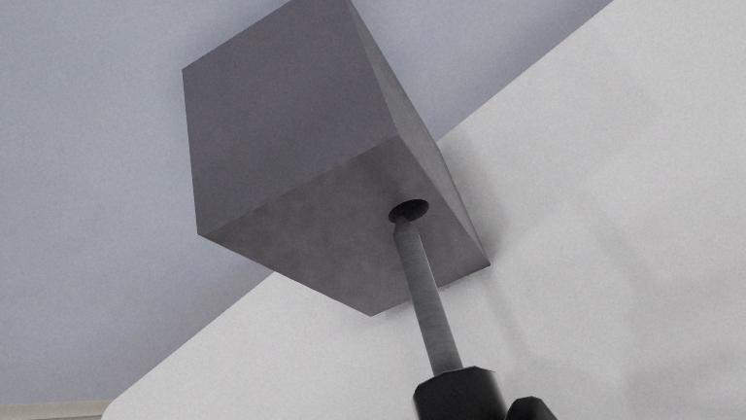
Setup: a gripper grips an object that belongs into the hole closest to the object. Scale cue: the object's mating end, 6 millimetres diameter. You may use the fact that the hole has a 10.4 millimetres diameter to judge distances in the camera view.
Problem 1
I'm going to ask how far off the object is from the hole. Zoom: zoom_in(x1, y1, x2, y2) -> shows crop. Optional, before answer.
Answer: zoom_in(320, 150, 520, 350)
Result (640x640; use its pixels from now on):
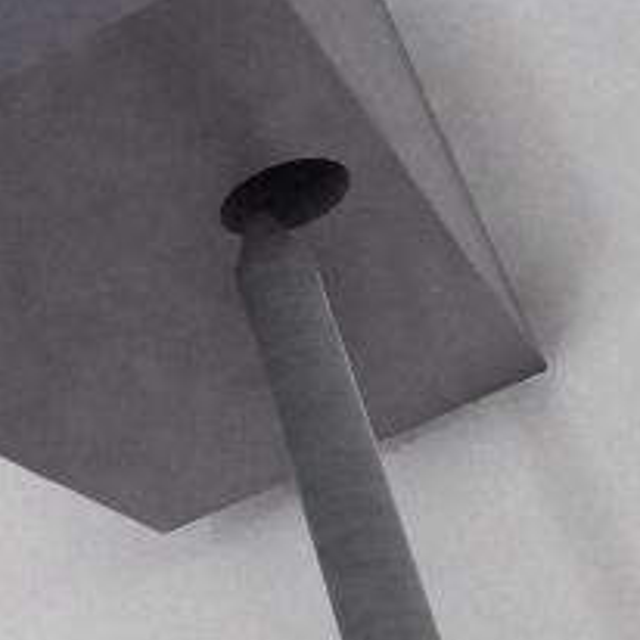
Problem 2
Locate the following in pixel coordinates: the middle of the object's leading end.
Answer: x=257, y=218
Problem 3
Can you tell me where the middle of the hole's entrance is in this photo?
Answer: x=285, y=198
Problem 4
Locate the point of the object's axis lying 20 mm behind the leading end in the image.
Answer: x=331, y=449
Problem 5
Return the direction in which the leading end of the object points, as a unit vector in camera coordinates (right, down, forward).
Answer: [-0.21, -0.77, 0.60]
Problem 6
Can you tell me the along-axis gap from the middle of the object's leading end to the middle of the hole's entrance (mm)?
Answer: 0.8 mm
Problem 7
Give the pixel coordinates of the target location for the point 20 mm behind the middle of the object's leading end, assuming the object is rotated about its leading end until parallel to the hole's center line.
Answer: x=343, y=459
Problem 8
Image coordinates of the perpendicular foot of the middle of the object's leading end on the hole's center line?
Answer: x=288, y=206
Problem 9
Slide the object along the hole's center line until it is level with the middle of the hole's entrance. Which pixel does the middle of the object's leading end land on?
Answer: x=255, y=209
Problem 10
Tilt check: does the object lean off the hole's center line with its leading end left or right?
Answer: right
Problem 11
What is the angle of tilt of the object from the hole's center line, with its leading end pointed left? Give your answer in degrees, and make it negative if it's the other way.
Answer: -2
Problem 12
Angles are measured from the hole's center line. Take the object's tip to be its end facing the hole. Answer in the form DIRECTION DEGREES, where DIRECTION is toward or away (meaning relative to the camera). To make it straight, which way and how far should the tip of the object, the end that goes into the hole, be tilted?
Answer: toward 7
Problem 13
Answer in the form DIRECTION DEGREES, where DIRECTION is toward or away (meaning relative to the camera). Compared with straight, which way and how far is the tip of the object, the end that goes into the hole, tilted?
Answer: away 7
